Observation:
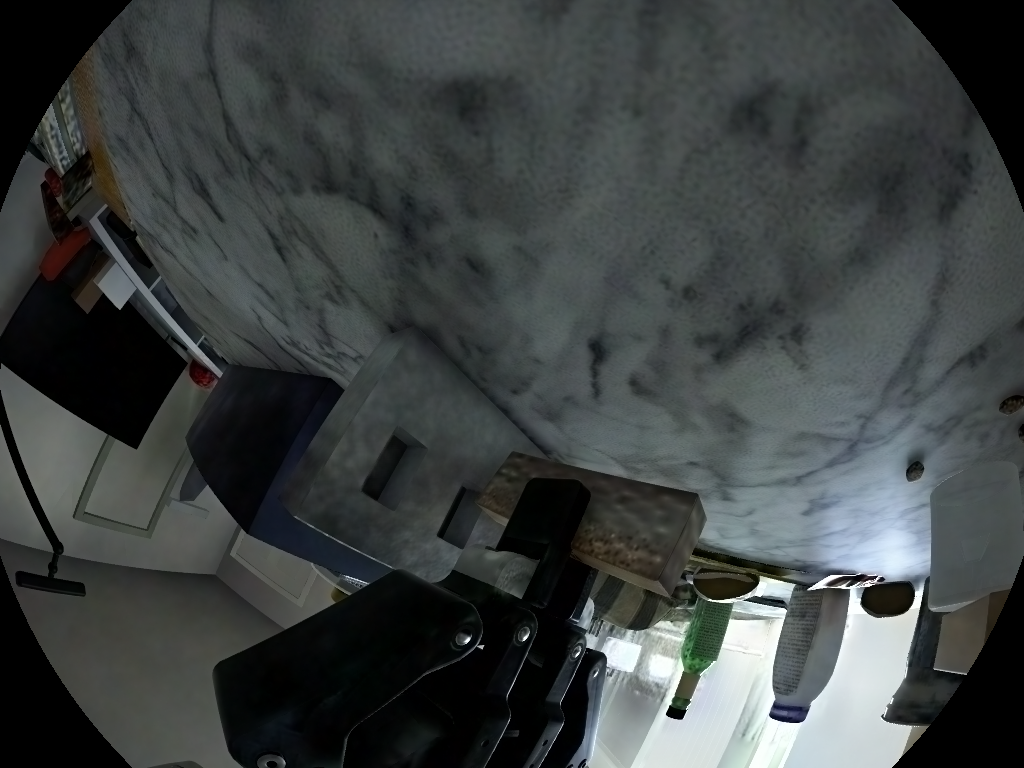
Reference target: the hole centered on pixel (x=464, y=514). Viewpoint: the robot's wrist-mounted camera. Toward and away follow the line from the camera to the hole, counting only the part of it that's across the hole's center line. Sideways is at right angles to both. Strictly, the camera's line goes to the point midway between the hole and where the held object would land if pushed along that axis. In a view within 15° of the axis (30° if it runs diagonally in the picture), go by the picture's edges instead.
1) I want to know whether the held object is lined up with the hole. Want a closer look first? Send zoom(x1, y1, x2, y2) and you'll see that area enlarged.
zoom(340, 300, 700, 660)
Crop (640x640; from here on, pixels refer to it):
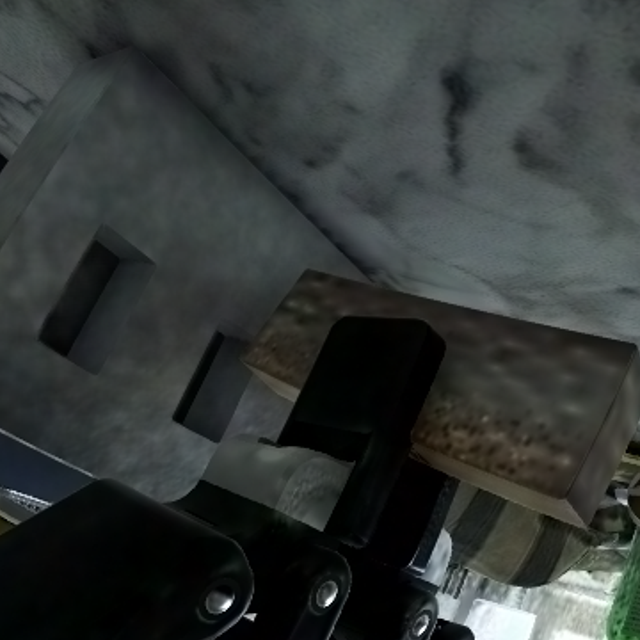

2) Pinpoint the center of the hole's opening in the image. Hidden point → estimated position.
(220, 381)

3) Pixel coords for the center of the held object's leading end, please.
(290, 330)

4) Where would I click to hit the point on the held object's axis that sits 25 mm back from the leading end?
(372, 361)

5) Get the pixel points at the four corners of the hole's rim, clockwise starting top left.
(223, 314), (266, 345), (218, 444), (170, 419)

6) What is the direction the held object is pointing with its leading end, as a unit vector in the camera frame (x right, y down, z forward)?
[-0.62, -0.03, 0.78]

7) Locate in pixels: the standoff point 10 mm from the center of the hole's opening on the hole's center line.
(251, 390)

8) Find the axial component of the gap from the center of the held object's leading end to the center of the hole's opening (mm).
11.6

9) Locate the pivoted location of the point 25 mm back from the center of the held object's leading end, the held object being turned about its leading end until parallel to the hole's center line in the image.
(384, 347)

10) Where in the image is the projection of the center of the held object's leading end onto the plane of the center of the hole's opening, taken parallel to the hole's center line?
(254, 323)

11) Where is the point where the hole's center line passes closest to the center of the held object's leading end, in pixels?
(256, 392)

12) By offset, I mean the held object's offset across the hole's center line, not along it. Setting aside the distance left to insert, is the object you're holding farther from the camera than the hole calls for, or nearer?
Farther

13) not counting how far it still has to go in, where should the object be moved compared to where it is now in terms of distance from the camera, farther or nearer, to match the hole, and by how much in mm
nearer, 5.7 mm

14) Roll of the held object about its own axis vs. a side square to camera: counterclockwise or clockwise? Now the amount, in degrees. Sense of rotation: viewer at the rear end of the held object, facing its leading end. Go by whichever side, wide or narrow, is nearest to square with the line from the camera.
19 degrees clockwise

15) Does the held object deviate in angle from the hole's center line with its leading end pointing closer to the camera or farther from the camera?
farther

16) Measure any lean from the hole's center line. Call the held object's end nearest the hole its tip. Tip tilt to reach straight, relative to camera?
6° toward the camera.

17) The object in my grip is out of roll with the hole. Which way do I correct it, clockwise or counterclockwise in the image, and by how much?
Counterclockwise, by 7°.
